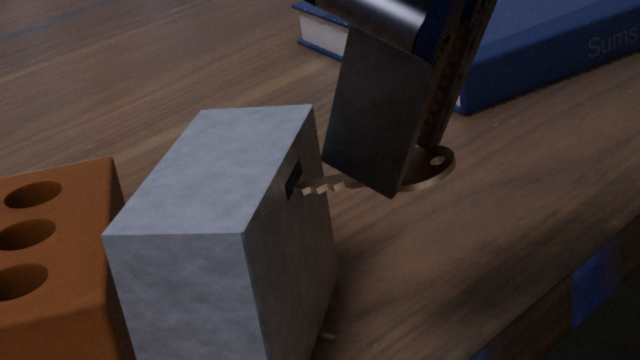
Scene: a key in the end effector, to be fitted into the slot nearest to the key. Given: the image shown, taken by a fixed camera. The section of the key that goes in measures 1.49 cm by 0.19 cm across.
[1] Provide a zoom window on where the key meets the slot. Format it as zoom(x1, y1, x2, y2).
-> zoom(190, 40, 490, 340)
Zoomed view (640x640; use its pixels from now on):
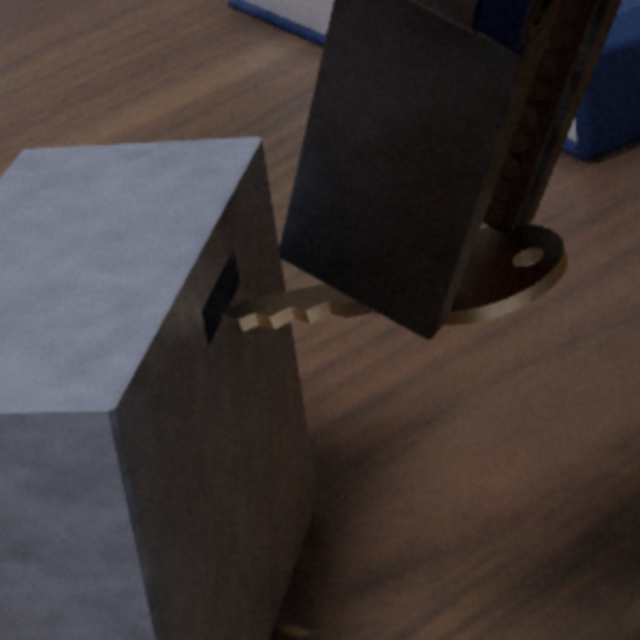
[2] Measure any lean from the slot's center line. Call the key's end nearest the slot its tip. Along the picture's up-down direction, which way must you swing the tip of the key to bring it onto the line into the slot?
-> Upward
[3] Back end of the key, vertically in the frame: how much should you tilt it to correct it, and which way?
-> 8°, down
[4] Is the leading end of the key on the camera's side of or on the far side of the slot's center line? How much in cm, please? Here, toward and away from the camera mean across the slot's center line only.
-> camera's side, 0.5 cm
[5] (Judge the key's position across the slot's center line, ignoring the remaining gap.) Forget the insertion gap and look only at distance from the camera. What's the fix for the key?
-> Move it away from the camera.
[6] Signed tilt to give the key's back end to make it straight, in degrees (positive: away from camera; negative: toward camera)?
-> +5°
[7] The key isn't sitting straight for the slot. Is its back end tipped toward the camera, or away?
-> Toward
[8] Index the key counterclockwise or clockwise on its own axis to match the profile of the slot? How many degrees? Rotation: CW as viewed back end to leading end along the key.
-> clockwise, 1°
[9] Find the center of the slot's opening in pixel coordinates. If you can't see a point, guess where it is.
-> (221, 296)
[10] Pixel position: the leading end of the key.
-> (223, 319)
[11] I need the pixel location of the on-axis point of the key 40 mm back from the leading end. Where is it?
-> (521, 266)
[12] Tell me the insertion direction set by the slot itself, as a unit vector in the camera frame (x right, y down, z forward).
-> [-0.97, 0.03, 0.25]
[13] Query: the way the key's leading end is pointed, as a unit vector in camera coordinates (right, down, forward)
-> [-0.93, 0.17, 0.34]
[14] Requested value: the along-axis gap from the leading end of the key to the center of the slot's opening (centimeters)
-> 0.2 cm
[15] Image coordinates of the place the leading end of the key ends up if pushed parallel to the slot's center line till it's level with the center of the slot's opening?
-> (212, 319)
